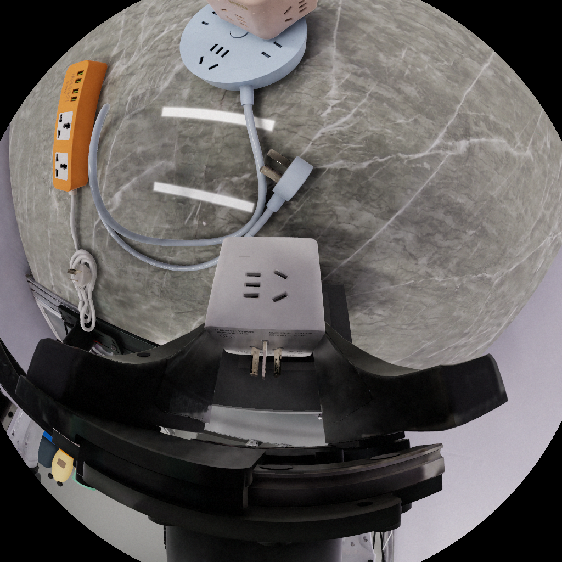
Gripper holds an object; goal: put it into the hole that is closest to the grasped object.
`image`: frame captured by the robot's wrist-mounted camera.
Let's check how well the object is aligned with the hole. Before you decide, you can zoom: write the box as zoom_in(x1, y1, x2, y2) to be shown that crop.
zoom_in(190, 200, 410, 420)
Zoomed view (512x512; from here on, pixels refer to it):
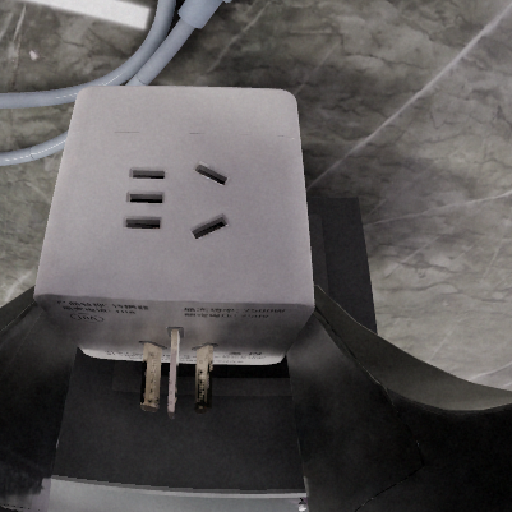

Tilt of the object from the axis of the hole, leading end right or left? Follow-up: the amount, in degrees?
2° left

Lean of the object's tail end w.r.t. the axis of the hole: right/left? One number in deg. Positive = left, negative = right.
-2

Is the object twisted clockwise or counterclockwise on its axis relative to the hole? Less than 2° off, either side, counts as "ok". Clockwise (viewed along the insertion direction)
ok

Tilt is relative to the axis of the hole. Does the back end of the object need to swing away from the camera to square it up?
Yes
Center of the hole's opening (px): (226, 297)
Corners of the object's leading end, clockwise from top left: (113, 198), (268, 202), (272, 365), (94, 358)
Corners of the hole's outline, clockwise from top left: (148, 226), (306, 227), (316, 377), (132, 374)
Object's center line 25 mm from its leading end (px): (183, 244)
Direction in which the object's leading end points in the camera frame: [-0.01, 0.52, 0.85]
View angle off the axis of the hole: 25°
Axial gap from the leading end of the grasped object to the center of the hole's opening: 16 mm
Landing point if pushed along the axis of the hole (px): (190, 298)
